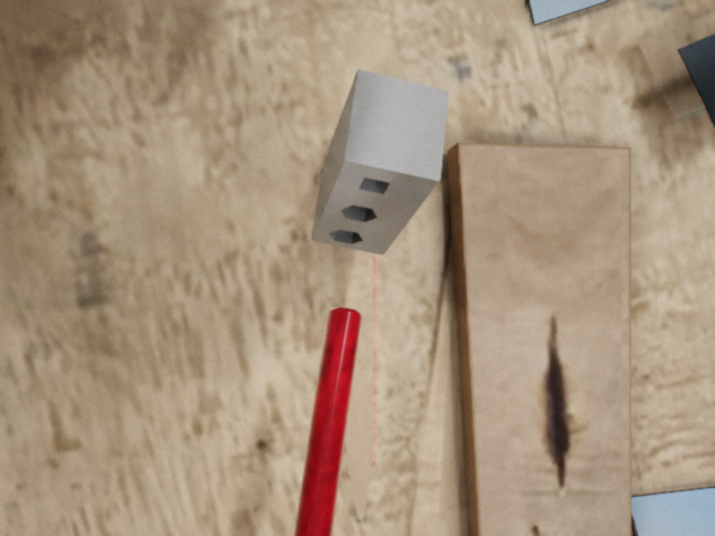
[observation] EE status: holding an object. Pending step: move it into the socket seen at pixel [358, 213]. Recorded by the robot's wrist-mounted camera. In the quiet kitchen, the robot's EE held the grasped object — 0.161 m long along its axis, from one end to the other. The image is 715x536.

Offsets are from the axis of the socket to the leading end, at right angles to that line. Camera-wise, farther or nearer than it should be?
Nearer
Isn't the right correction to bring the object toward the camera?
No
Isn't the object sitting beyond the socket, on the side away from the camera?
No
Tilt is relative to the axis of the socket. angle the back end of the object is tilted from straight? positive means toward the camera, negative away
-6°
